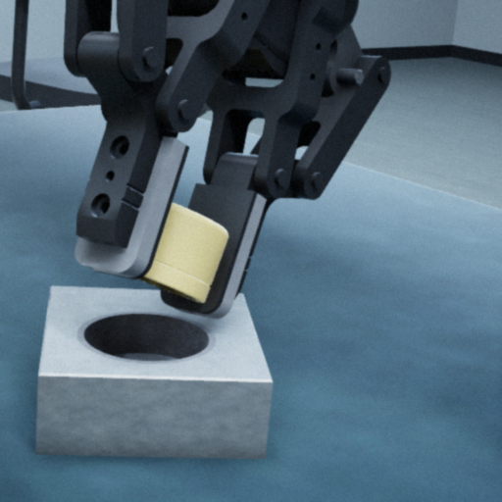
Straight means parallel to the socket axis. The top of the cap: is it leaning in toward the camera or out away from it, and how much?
Out away from the camera, 22 degrees

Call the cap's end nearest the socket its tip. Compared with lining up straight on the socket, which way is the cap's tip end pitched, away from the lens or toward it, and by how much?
Toward the lens, 22°

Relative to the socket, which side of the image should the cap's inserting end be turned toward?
Right
